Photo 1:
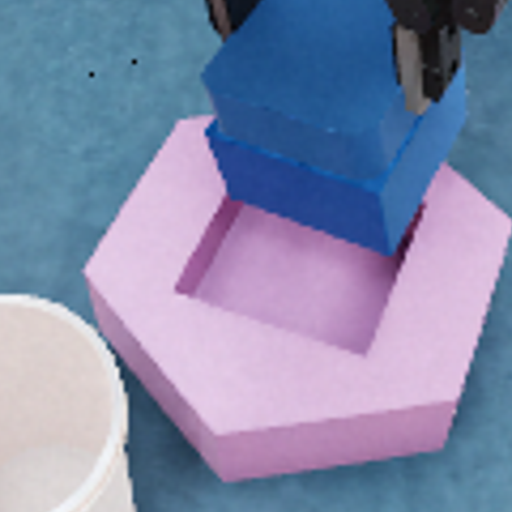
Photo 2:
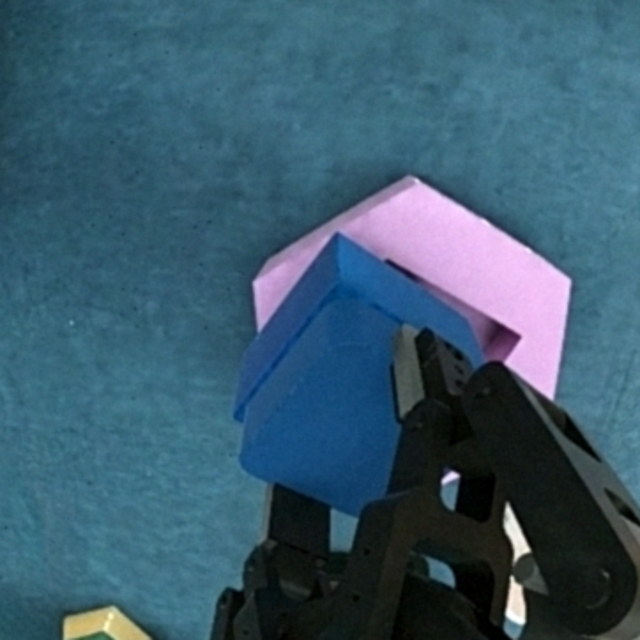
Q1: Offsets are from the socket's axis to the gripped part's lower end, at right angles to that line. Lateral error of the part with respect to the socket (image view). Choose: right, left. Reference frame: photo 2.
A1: Left

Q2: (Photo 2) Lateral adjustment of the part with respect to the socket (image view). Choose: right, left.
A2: Right

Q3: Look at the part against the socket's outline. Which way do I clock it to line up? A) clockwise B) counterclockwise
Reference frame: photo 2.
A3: B

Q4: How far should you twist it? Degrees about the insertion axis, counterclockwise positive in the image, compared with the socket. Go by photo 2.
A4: +8

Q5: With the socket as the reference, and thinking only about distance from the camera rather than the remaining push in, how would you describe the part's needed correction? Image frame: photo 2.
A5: Further from the camera

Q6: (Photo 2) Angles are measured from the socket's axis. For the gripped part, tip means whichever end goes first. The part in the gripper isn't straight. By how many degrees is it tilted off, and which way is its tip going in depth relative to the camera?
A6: 12°, tip toward the camera

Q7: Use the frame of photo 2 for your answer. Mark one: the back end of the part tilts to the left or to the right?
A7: right

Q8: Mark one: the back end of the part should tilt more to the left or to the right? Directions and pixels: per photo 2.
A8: left

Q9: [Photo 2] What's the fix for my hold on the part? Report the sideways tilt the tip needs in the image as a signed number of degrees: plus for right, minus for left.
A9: 2°
